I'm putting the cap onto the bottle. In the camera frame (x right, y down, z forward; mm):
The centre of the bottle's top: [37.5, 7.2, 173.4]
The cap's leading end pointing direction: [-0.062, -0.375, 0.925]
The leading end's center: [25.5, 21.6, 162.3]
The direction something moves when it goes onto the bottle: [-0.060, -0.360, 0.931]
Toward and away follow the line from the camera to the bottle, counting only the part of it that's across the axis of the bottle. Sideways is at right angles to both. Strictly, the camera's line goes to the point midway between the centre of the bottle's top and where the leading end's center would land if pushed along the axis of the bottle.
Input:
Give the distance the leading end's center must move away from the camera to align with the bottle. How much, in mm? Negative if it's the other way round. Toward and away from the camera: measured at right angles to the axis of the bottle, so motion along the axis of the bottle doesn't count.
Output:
-2.1

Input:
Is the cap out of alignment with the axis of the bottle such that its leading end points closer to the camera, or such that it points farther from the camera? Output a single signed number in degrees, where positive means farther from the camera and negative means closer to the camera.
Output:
-0.9

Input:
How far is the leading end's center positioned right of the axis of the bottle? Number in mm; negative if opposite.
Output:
-15.8
